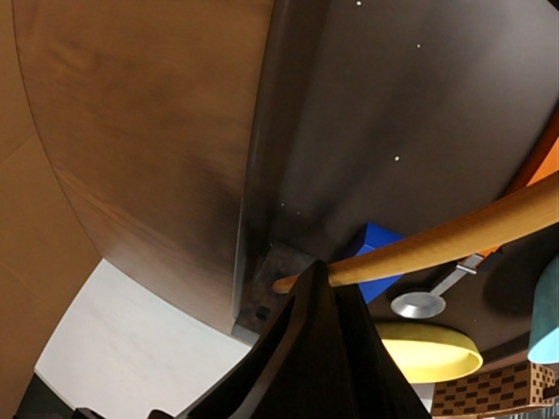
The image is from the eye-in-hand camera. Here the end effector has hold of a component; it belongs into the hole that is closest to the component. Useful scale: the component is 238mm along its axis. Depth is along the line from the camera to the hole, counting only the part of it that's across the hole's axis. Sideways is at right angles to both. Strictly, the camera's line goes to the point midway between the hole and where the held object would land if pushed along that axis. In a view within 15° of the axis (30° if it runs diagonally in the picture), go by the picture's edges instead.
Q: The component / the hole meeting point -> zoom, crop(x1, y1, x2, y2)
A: crop(230, 240, 330, 340)
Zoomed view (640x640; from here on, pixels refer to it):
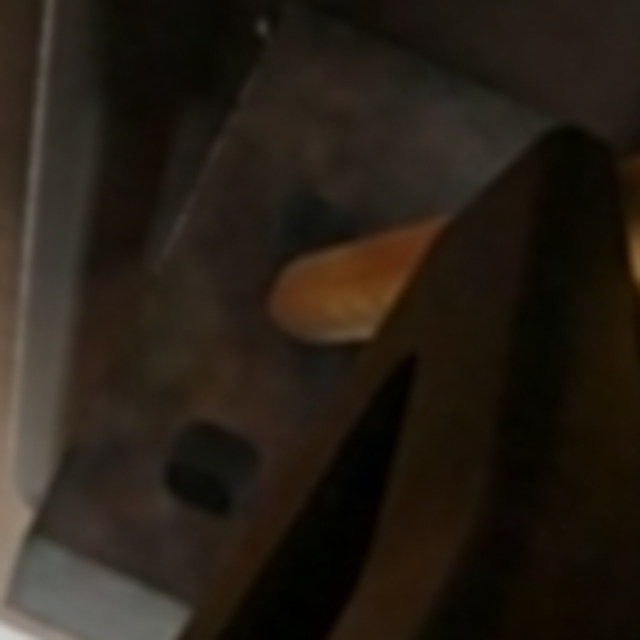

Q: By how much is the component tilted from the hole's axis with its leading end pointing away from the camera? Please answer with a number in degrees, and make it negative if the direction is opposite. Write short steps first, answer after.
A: Leading end at (306, 301)
10 mm back along its center line: (340, 294)
If it were straight, that would be at (332, 260)
The difference has a component of 23.5 px towards the camera
At about 10.35 px/mm, that's 23.5 / 10.35 = 2.3 mm
Its rear end leans asin(2.3 / 10) = 13° that way, so its leading end points away from the camera
So: 13

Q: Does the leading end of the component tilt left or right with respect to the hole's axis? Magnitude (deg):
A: left, 12 degrees

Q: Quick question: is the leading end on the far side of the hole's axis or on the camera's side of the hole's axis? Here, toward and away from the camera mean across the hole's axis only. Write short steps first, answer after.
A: Leading end at (306, 301), hole at (314, 235)
Gap along the axis ≈ 2.2 mm
Pushed straight in, it lands at (300, 309)
Its miss has a component of 71.4 px towards the camera
Scale that way ≈ 9.49 px/mm
Offset = 71.4 / 9.49 = 7.5 mm
So: camera's side

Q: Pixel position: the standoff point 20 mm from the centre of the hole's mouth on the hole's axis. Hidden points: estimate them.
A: (368, 141)
